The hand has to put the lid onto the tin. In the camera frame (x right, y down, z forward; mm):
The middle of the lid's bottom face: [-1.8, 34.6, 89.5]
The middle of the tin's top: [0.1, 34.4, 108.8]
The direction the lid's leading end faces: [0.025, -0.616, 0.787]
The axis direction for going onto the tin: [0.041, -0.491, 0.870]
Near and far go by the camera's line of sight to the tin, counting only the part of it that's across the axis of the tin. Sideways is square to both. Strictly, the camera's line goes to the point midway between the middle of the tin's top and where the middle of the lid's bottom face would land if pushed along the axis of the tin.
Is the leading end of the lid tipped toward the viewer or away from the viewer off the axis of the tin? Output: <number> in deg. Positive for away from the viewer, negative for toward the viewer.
-9
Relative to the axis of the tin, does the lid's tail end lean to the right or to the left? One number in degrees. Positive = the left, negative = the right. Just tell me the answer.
-1
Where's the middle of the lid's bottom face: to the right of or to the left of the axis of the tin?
Left
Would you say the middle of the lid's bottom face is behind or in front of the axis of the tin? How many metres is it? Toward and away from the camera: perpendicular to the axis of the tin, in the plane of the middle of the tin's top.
In front, 0.0092 m
